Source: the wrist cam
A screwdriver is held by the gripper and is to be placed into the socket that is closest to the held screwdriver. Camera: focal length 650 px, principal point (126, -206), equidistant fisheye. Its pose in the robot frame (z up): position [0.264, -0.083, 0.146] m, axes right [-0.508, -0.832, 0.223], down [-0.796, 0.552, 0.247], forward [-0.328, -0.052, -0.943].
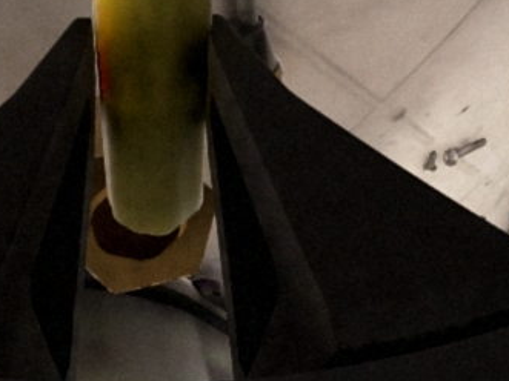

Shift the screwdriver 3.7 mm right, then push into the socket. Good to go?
Not yet. That move goes the wrong way. Swing the screwdriver's back end 3° right and 31° down in the image, pivoting on its leading end. Move the screwdriver 3.7 mm left. Then push it straight in.

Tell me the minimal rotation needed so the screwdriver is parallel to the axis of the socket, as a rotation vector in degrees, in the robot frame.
[-15, -27, 4]

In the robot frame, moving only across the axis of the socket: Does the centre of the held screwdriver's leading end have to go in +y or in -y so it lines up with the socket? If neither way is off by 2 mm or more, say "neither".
+y

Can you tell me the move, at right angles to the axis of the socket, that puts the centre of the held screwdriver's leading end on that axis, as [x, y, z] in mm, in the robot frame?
[1.9, 3.0, -0.7]

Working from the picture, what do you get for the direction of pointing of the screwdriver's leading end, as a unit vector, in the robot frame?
[-0.87, 0.50, 0.00]

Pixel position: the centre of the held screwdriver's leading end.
(155, 214)

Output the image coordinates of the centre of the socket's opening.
(137, 216)

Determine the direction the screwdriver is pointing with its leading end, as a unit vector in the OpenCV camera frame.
[0.03, 0.97, 0.26]

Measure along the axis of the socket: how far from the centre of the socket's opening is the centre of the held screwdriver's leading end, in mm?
Hard to tell when looking along the axis: about 0 to 11 mm. A look from the side would help.

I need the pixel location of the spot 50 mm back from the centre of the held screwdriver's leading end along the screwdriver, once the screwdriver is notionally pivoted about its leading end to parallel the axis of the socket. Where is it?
(176, 173)

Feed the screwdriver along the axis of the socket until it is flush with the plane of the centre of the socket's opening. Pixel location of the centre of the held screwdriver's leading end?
(154, 216)

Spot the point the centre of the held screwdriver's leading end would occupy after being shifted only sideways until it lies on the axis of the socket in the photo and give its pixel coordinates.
(138, 215)
